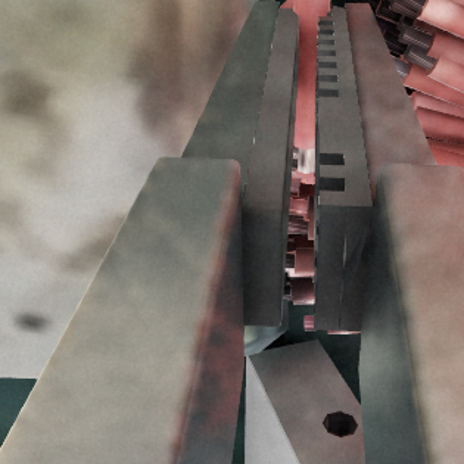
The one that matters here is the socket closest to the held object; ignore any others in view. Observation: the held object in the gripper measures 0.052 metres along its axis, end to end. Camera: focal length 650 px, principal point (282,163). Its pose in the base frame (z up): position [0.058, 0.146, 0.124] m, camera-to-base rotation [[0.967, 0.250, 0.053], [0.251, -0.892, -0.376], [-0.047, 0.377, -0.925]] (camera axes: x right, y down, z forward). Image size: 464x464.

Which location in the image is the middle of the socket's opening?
(340,424)
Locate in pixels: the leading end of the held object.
(306,171)
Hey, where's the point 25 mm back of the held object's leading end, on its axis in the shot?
(311,18)
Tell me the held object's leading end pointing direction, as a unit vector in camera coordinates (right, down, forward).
[-0.01, 0.87, 0.49]
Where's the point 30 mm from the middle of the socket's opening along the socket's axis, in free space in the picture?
(351,292)
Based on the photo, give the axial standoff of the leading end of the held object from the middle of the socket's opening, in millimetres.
53.5 mm
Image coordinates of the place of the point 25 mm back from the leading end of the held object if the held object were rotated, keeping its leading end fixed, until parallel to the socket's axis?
(314,13)
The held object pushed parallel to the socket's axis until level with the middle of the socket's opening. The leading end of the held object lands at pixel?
(293,427)
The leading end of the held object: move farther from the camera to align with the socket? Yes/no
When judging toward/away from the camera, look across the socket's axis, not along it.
Yes
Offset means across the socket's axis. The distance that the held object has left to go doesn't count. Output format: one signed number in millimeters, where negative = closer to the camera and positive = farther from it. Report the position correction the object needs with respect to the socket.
2.2
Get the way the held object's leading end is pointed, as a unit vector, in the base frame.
[0.23, -0.97, -0.12]
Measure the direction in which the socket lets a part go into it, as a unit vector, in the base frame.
[0.22, -0.98, 0.00]
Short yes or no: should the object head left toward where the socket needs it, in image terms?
No
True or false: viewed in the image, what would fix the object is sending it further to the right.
True
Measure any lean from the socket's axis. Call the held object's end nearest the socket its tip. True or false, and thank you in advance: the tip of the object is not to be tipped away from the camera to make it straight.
True
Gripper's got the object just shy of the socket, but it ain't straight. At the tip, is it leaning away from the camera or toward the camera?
Away
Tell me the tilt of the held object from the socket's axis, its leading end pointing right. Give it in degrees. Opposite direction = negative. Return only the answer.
0
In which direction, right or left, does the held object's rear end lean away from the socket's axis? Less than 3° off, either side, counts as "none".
none
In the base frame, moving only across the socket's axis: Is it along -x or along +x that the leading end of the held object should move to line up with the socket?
+x
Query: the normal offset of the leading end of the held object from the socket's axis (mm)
9.2 mm
